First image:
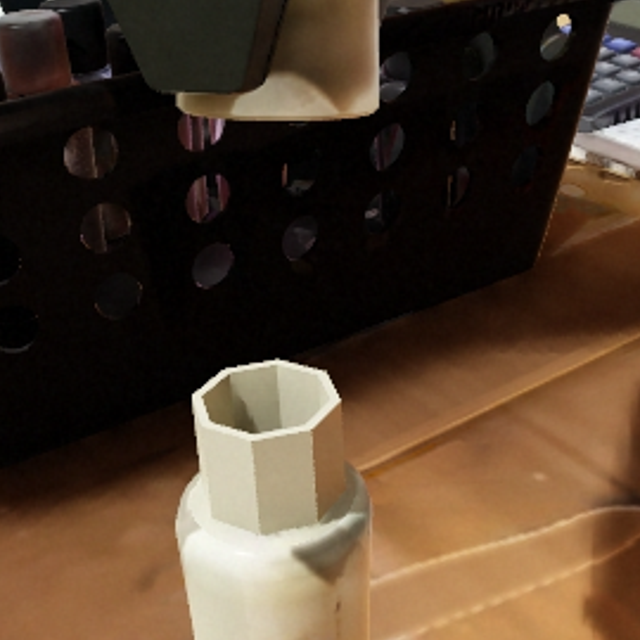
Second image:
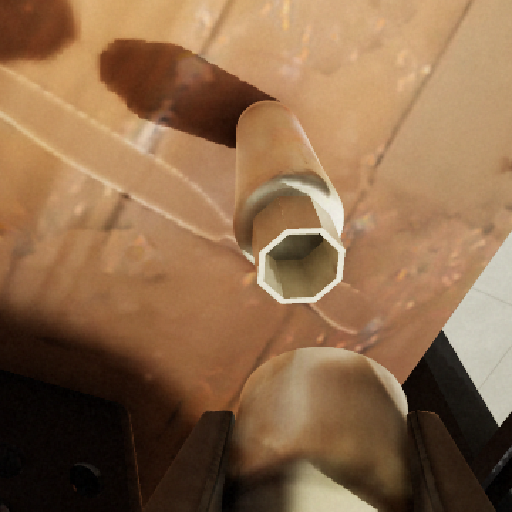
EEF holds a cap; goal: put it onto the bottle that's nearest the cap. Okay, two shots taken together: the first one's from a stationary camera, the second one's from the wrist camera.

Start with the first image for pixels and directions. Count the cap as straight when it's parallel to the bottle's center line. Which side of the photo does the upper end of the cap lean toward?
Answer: The right.
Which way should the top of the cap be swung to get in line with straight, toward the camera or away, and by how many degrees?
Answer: Toward the camera, 14°
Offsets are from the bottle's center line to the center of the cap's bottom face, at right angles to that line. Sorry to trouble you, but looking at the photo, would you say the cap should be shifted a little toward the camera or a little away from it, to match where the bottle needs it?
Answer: toward
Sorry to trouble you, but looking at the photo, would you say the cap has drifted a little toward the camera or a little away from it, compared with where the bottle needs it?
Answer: away
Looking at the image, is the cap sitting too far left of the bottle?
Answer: No
